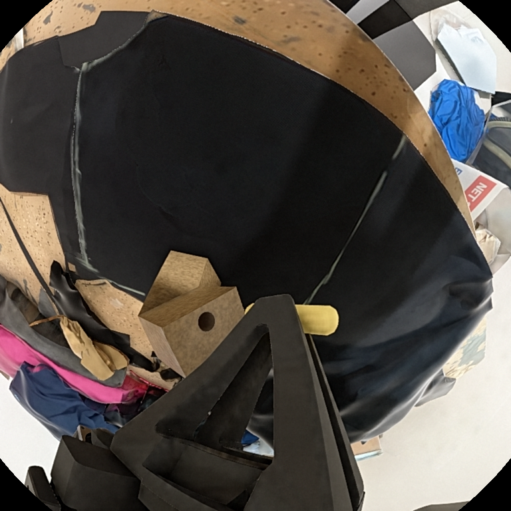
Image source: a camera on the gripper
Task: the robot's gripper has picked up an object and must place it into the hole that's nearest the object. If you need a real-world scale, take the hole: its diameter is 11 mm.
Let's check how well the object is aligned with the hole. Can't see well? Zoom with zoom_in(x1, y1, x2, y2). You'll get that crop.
zoom_in(150, 200, 330, 380)
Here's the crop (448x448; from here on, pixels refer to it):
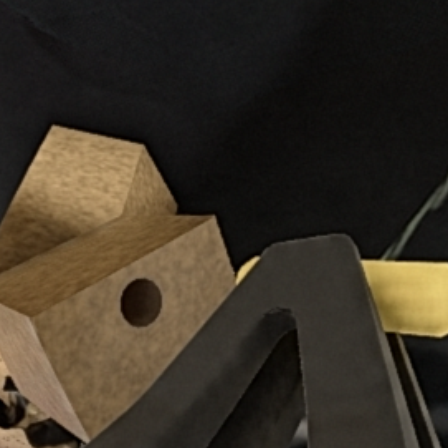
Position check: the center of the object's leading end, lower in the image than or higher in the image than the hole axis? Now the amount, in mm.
7 mm higher
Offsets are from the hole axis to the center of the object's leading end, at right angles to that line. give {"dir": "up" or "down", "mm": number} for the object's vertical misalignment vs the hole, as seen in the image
{"dir": "up", "mm": 7}
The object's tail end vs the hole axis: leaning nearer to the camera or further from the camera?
Further
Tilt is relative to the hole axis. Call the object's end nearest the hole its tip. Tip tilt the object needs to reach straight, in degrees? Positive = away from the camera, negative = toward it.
+7°
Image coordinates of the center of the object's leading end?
[246, 282]
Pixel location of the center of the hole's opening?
[141, 302]
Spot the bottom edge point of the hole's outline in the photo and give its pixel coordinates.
[137, 327]
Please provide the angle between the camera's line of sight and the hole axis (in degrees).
34
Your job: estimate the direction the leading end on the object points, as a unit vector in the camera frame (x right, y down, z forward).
[-0.79, 0.07, 0.61]
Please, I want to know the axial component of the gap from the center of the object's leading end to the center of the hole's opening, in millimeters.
32
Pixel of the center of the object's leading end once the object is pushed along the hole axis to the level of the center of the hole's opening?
[145, 269]
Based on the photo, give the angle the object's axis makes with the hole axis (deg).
7
